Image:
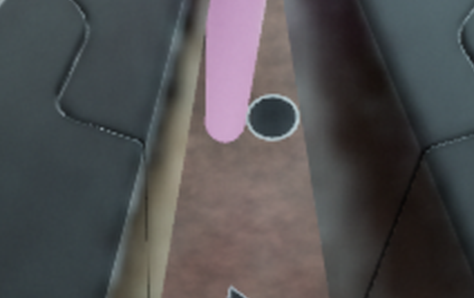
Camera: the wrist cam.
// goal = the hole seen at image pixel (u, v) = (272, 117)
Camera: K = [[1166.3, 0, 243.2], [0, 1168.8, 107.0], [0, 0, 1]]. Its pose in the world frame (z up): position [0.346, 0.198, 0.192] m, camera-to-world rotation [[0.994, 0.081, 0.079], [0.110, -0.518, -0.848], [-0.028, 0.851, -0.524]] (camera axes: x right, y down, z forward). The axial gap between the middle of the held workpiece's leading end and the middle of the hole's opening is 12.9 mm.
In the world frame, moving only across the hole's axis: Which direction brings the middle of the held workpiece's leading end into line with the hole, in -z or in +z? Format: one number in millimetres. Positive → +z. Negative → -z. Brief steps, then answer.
Move right ≈ 6.9 mm, along [0.98, 0.15, -0.09]
Move away from the camera ≈ 8.7 mm, along [-0.09, -0.01, -1.00]
z: 6.9 × -0.09 + 8.7 × -1.0 = -9.3 mm
=> -9.3
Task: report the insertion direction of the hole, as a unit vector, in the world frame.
[0.15, -0.99, 0.00]
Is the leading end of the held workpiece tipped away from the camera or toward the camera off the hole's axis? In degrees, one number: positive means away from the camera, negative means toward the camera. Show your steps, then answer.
Leading end at (224, 126)
20 mm back along its center line: (231, 47)
If it were straight, that would be at (215, 42)
The difference has a component of 5.6 px toward the camera
At about 6.76 px/mm, that's 5.6 / 6.76 = 0.8 mm
Its back end leans asin(0.8 / 20) = 2° that way, so its leading end points away from the camera
=> +2
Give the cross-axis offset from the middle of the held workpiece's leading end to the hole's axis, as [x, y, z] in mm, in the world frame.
[6.0, 0.9, -9.3]
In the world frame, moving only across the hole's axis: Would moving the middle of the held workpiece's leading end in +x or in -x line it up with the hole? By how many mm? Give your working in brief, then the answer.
Move right ≈ 6.9 mm, along [0.98, 0.15, -0.09]
Move away from the camera ≈ 8.7 mm, along [-0.09, -0.01, -1.00]
x: 6.9 × 0.98 + 8.7 × -0.09 = 6.0 mm
=> +x, 6.0 mm
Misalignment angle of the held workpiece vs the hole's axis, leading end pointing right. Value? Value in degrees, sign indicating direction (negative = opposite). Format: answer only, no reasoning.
-6
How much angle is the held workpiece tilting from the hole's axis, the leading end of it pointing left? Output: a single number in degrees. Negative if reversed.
+6
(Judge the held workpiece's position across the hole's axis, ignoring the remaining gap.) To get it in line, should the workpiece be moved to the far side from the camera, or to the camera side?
To the far side from the camera, 8.7 mm.
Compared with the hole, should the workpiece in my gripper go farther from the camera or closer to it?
It should go farther from the camera.
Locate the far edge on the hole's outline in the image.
(270, 96)
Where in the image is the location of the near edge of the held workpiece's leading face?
(225, 144)
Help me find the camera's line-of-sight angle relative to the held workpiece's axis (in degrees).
29°
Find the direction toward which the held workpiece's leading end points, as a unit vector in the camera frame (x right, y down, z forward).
[-0.06, 0.49, 0.87]
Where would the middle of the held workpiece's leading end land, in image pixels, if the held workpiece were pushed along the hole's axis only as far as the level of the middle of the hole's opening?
(229, 171)
